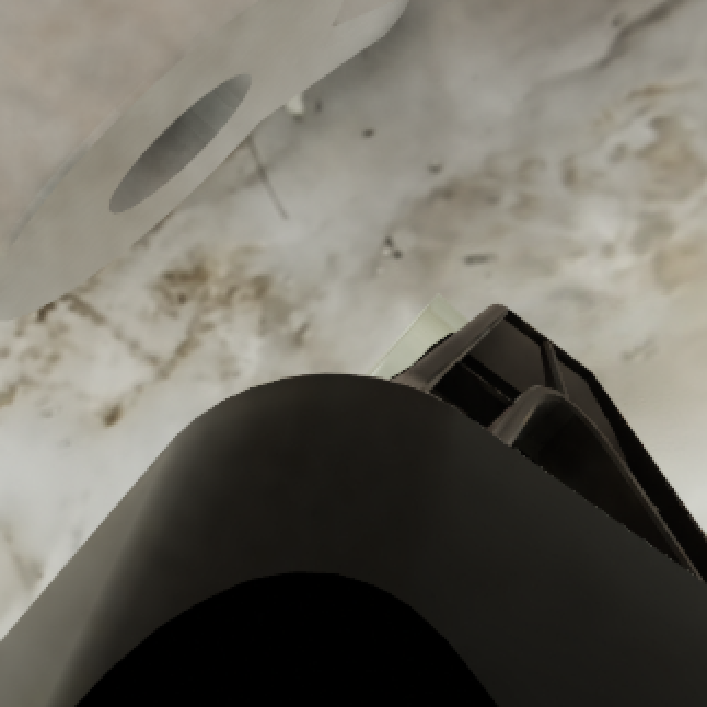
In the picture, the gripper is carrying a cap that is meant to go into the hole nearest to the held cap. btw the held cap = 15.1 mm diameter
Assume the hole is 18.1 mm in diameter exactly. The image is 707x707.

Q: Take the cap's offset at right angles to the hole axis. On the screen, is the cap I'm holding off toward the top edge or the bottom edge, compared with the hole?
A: bottom
